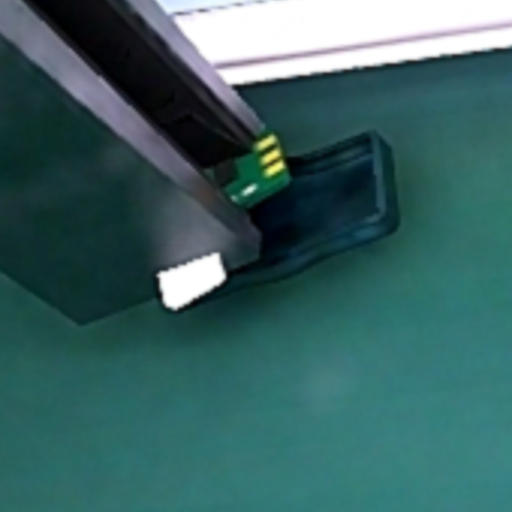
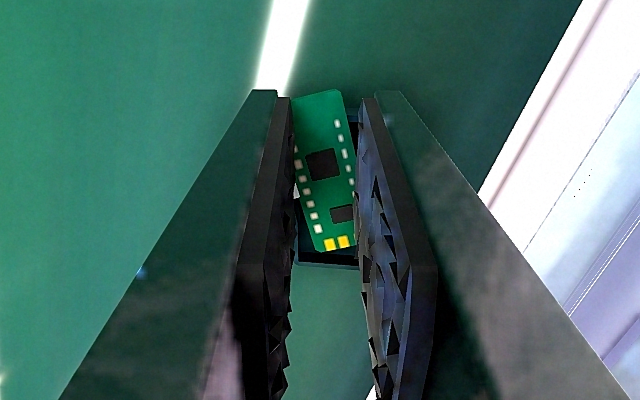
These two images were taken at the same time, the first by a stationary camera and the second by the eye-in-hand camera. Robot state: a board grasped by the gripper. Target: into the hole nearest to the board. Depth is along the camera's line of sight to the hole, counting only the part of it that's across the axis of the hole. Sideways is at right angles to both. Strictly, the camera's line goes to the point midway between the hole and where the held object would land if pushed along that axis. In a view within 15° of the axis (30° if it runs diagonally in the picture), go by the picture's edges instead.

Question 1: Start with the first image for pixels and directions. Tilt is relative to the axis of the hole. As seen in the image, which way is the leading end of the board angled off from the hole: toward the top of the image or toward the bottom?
bottom
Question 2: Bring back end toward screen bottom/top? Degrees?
Toward screen bottom, 5°
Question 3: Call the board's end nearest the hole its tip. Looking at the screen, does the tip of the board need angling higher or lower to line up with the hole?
Higher
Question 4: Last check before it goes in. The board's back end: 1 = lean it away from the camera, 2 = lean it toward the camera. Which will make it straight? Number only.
2
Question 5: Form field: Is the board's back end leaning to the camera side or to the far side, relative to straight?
The back end leans 6° to the far side.
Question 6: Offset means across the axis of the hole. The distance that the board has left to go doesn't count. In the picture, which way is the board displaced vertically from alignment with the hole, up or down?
Down
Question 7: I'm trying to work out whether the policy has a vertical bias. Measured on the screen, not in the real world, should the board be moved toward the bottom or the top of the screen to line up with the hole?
Top
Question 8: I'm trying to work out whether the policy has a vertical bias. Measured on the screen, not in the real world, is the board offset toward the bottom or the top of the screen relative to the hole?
Bottom
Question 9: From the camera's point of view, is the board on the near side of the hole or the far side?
The far side.
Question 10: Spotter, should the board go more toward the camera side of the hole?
Yes
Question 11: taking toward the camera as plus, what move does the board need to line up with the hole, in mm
+4.6 mm
